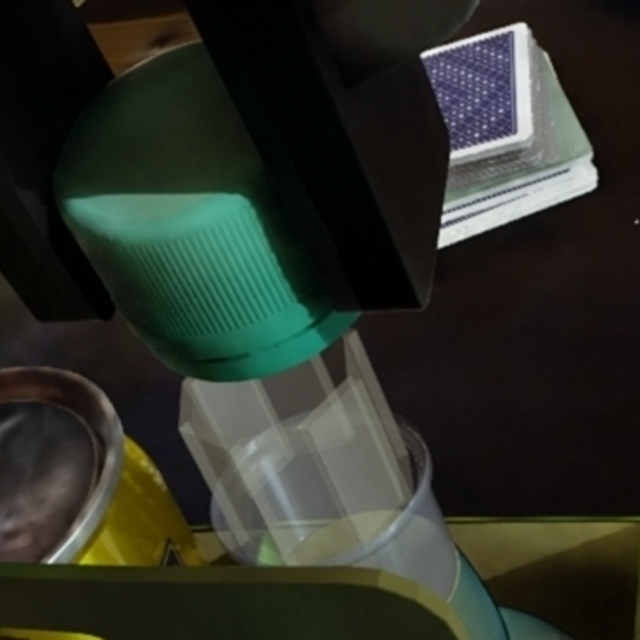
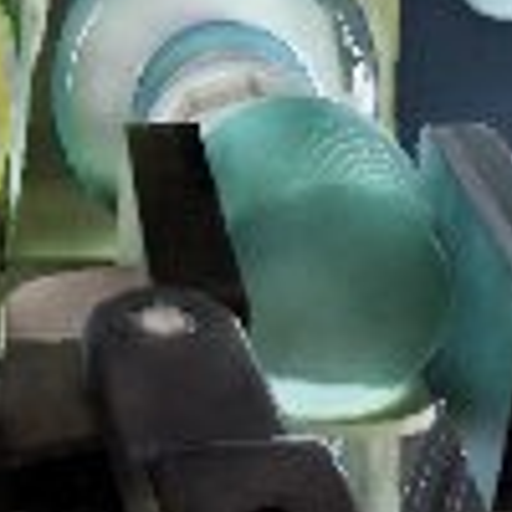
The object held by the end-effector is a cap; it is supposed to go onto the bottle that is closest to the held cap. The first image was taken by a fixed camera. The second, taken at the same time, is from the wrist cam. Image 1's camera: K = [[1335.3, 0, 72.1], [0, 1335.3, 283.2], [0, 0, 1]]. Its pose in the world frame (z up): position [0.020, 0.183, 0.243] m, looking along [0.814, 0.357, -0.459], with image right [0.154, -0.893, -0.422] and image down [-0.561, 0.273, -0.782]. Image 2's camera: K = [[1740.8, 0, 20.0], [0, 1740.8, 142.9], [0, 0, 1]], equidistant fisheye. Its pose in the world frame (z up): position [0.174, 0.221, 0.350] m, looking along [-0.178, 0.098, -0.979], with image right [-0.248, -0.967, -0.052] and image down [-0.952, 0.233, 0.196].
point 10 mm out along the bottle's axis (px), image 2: (258, 211)

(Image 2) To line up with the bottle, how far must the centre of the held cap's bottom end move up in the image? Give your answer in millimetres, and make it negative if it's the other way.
-0.9
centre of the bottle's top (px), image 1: (267, 379)
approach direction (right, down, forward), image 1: [0.42, 0.78, 0.46]

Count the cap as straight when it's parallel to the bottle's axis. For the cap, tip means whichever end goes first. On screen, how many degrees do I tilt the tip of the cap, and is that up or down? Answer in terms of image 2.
12.4°, down

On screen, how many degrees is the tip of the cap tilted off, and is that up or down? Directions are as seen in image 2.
12.4°, up
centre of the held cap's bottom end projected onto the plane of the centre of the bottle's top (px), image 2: (281, 181)
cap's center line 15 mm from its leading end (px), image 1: (200, 173)
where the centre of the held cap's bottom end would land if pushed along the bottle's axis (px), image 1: (299, 371)
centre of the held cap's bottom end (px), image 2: (292, 206)

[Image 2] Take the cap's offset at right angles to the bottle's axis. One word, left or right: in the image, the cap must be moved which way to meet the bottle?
left

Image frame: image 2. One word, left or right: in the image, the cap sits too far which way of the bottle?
right
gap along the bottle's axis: 11.8 mm
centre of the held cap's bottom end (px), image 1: (257, 280)
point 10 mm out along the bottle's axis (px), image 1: (231, 304)
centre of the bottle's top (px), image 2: (251, 189)
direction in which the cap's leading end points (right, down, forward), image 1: [0.43, 0.64, 0.64]

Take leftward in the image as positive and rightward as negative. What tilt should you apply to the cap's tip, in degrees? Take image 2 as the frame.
-4.0°

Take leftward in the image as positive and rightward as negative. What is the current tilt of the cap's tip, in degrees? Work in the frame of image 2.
4.0°
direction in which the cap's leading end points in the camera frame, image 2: [-0.02, -0.40, 0.91]

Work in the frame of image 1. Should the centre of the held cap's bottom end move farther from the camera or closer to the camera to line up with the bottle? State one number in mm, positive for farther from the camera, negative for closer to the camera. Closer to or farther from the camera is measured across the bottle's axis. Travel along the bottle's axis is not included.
0.9

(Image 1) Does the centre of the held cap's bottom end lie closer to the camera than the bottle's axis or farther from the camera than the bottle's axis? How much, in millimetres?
0.9 mm closer
